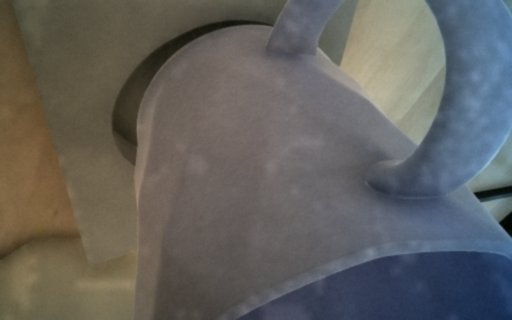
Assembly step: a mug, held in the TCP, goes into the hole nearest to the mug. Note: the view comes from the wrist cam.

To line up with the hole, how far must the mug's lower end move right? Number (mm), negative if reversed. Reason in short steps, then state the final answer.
Leading end at (241, 119), hole at (215, 108)
Gap along the axis ≈ 9.6 mm
Pushed straight in, it lands at (231, 100)
Its miss has a component of 18.0 px right
Scale that way ≈ 2.85 px/mm
Offset = 18.0 / 2.85 = 6.3 mm
Answer: -6.3

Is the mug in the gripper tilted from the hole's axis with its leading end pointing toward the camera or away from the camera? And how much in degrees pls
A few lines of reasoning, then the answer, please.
If it were straight, the mug would be seen about 51° from end-on
It's seen about 36° from end-on
Its rear end leans 51 - 36 = 15° toward the camera, so its leading end points away from the camera
Answer: Away, 15°
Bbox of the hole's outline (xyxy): [111, 20, 307, 177]
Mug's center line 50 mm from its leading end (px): (283, 219)
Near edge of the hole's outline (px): (174, 37)
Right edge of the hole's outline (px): (305, 59)
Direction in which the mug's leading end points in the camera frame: [-0.25, -0.60, 0.76]
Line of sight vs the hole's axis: 48°
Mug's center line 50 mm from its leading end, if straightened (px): (308, 237)
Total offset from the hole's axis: 6.3 mm
